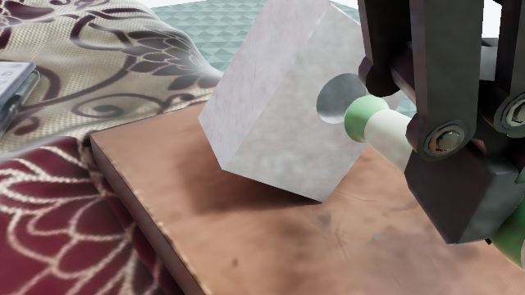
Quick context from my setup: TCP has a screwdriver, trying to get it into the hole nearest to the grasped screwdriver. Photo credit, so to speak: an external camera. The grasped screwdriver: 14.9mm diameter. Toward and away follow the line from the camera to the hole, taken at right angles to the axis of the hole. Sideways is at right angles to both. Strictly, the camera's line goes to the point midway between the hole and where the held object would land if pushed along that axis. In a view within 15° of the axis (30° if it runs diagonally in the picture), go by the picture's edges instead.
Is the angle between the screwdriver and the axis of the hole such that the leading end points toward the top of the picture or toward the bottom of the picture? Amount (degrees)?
5° down
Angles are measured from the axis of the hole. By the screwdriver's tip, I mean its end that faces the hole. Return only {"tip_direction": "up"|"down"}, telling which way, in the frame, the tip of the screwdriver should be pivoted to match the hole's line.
{"tip_direction": "up"}
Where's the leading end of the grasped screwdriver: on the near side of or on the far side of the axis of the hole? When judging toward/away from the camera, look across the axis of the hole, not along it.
near side
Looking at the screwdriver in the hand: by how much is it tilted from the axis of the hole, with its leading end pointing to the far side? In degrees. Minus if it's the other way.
14
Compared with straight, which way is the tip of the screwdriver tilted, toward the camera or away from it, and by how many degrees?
Away from the camera, 14°
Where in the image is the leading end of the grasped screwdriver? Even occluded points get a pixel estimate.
(364, 117)
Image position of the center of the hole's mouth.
(341, 99)
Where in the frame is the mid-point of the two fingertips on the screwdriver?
(477, 222)
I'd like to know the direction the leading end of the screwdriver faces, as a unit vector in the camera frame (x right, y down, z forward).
[-0.22, -0.35, 0.91]
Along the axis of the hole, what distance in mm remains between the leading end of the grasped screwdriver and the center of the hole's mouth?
15.9 mm
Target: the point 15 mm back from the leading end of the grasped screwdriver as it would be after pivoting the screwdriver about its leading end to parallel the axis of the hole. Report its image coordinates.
(393, 143)
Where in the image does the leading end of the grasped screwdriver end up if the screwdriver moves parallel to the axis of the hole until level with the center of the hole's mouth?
(339, 94)
